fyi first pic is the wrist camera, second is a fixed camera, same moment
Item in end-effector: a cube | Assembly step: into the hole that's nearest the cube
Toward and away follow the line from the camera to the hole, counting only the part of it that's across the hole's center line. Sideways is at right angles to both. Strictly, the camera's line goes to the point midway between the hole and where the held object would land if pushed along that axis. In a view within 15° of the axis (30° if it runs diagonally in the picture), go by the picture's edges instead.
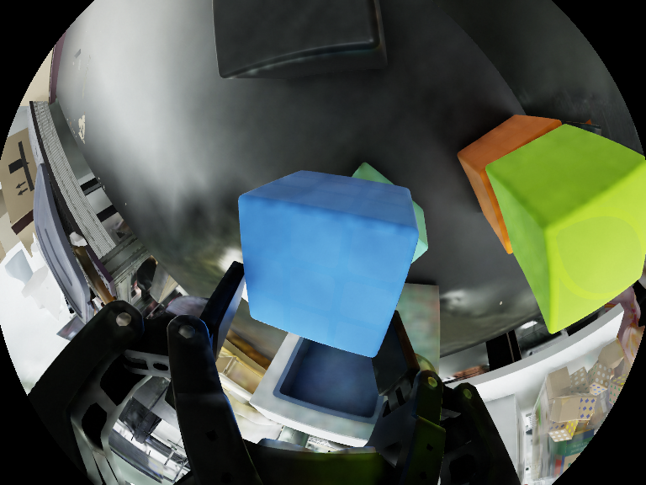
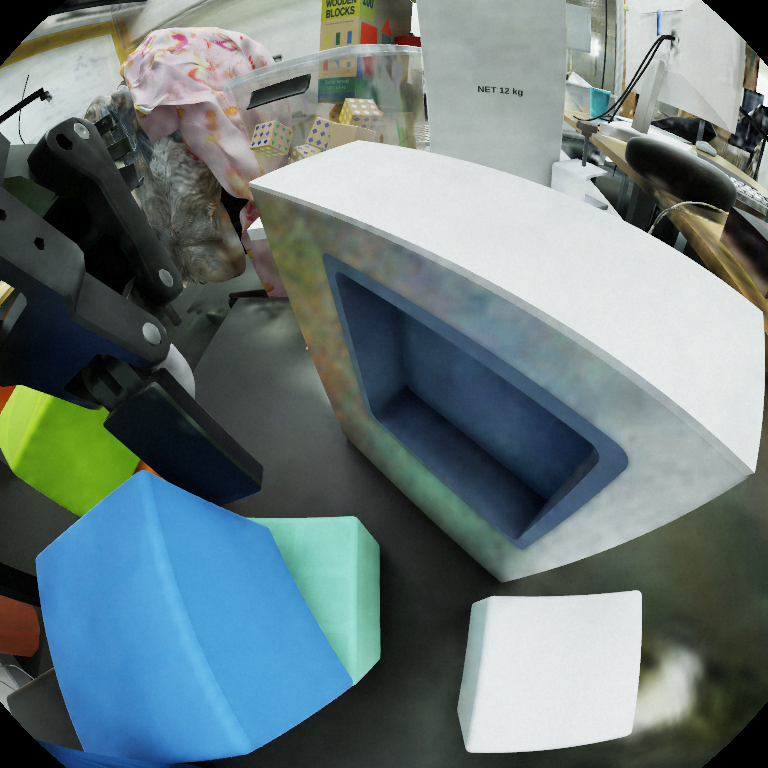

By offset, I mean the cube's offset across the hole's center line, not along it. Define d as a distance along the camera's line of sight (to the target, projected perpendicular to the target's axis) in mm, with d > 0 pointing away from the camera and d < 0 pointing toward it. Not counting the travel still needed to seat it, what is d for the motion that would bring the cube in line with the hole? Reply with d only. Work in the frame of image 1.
-7
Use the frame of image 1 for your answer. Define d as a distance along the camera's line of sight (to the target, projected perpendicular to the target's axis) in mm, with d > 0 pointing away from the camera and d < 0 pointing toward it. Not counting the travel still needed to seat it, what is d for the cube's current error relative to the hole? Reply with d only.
7
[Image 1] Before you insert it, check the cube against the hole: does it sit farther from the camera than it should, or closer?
Farther
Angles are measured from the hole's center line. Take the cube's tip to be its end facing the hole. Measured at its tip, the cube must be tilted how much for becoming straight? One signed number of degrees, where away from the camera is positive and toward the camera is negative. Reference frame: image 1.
+1.6°
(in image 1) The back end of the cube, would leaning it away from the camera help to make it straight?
No
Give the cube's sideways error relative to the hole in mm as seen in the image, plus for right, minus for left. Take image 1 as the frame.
+2 mm
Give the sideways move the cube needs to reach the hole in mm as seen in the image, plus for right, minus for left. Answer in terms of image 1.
-2 mm
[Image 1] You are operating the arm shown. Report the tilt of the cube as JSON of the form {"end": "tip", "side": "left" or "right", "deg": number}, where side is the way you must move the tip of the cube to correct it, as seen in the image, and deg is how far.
{"end": "tip", "side": "right", "deg": 12.9}
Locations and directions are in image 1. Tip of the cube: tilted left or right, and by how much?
Left by 12.9°
